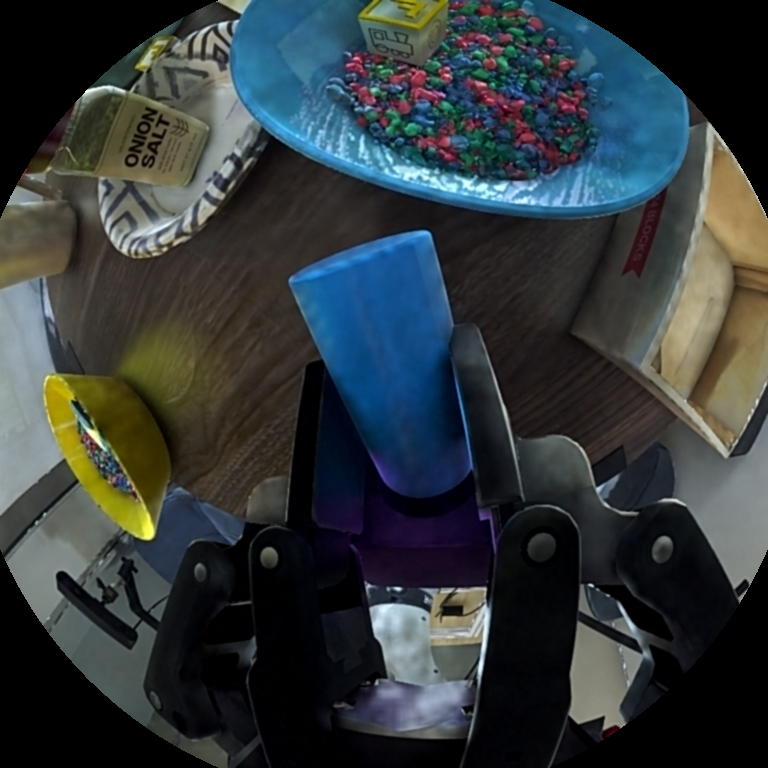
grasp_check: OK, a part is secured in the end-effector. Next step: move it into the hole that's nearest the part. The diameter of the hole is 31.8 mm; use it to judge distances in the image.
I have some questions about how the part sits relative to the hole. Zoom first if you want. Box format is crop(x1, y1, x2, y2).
crop(110, 170, 560, 620)
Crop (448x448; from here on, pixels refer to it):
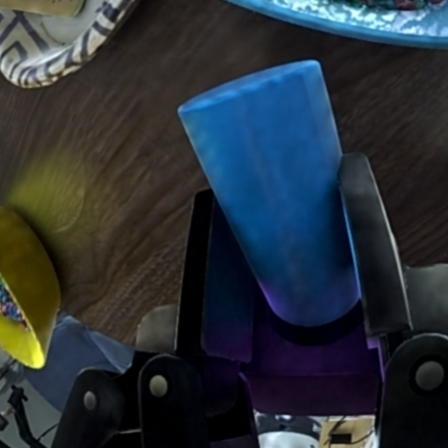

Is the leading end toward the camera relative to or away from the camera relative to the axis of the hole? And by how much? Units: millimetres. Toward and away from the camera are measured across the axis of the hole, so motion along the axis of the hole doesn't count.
Away, 3 mm

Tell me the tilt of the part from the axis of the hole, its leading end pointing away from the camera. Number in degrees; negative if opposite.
-3

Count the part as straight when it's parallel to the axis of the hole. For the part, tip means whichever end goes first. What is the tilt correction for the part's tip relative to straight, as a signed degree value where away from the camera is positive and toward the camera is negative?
+3°

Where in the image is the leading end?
[315, 286]

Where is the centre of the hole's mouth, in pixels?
[316, 298]

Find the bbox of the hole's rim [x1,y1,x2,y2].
[266, 259, 369, 345]

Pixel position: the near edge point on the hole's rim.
[330, 343]

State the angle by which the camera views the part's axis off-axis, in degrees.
42°

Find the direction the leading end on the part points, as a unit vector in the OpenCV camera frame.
[0.30, 0.80, 0.52]

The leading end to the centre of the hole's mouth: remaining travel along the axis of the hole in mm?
2 mm

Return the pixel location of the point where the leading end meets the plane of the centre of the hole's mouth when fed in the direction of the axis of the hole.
[317, 290]

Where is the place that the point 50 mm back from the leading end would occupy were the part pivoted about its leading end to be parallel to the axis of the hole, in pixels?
[264, 127]
